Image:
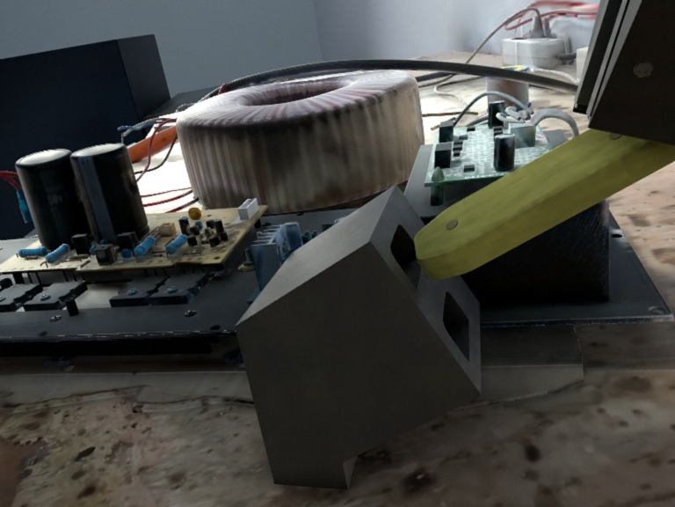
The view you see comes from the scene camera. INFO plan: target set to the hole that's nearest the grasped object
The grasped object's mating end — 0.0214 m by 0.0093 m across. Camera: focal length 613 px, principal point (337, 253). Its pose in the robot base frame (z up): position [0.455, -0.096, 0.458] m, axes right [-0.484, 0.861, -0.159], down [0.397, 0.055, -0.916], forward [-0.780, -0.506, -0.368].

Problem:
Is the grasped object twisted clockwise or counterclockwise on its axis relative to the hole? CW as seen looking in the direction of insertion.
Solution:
Counterclockwise
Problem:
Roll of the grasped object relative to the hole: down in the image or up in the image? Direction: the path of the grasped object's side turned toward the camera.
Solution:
Down
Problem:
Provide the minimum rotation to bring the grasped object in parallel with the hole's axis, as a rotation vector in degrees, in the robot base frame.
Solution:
[3, 1, 0]
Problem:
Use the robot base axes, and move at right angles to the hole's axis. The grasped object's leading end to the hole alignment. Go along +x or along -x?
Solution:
-x
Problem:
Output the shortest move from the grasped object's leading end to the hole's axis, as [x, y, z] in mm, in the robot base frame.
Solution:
[-1.6, -1.8, 2.3]
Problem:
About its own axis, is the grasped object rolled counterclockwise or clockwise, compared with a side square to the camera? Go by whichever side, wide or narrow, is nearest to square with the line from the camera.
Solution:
Counterclockwise
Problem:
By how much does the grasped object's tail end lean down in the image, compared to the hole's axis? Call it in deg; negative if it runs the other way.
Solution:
2.8
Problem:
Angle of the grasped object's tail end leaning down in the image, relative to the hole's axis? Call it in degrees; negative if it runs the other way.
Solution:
2.8
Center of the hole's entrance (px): (407, 253)
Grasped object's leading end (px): (420, 257)
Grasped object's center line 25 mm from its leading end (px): (498, 216)
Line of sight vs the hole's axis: 74.1°
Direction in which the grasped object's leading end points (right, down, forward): [-0.81, 0.46, 0.35]
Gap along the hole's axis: 2.9 mm
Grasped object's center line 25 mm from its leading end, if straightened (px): (496, 212)
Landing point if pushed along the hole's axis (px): (411, 262)
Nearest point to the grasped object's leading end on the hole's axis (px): (415, 248)
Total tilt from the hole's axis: 2.9°
